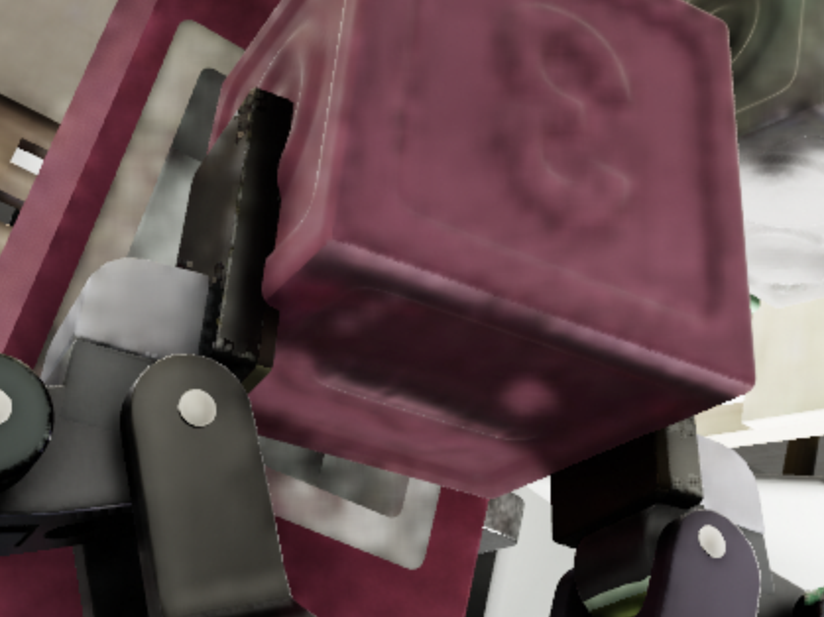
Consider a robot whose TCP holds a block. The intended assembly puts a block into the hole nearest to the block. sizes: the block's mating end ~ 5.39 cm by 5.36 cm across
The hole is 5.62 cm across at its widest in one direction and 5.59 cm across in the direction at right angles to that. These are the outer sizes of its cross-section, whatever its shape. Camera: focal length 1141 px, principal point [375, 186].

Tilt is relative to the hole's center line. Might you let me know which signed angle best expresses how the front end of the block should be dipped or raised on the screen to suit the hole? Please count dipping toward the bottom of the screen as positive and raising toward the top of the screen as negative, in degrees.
-9°
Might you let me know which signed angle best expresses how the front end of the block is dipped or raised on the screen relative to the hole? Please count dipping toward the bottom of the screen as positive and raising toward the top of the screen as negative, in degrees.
+9°
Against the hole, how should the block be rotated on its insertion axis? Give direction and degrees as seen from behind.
Clockwise 5°
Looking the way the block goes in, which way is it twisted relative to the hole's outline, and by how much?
Counterclockwise, 5°
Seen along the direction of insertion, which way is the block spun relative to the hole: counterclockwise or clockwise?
It's spun counterclockwise.
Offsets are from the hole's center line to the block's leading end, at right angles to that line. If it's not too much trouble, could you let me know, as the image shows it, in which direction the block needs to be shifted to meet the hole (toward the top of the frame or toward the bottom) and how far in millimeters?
Toward the top of the frame, 3 mm
